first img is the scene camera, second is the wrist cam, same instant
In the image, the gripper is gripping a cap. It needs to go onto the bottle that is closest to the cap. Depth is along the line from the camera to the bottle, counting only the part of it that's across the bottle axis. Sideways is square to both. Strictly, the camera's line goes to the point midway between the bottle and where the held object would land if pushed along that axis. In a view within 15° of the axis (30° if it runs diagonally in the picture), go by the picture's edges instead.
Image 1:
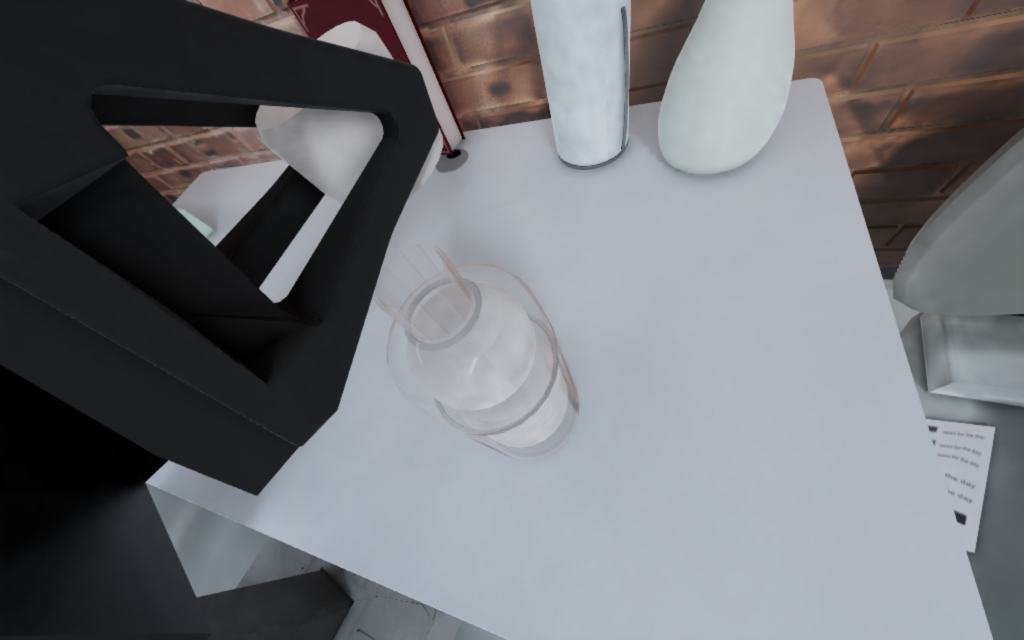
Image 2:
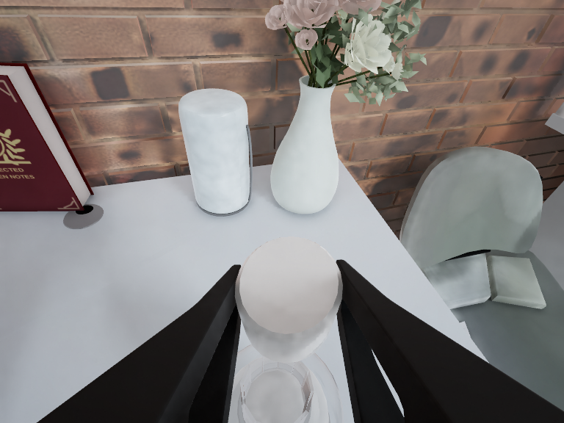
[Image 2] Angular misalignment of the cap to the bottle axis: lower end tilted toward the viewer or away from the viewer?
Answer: away
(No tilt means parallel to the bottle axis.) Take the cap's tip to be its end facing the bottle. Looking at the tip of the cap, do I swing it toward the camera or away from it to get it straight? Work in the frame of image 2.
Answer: Toward
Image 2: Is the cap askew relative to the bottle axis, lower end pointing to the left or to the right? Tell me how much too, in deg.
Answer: right, 3 degrees
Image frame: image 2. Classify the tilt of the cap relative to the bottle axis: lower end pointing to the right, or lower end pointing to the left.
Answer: right
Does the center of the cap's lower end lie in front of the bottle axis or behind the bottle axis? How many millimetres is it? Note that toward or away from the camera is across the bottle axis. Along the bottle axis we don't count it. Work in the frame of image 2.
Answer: behind, 18.6 mm
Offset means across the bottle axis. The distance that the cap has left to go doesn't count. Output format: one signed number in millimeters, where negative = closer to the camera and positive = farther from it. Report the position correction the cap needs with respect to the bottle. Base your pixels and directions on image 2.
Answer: -18.6
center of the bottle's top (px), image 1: (409, 275)
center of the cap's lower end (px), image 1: (392, 169)
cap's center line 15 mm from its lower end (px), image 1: (353, 127)
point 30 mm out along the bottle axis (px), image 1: (355, 217)
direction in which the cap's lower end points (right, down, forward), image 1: [0.40, 0.37, 0.84]
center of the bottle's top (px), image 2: (277, 386)
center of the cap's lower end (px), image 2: (288, 311)
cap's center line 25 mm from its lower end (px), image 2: (288, 286)
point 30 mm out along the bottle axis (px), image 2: (280, 362)
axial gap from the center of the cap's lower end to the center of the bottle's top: 32.8 mm
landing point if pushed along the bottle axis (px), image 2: (283, 344)
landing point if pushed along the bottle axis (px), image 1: (441, 241)
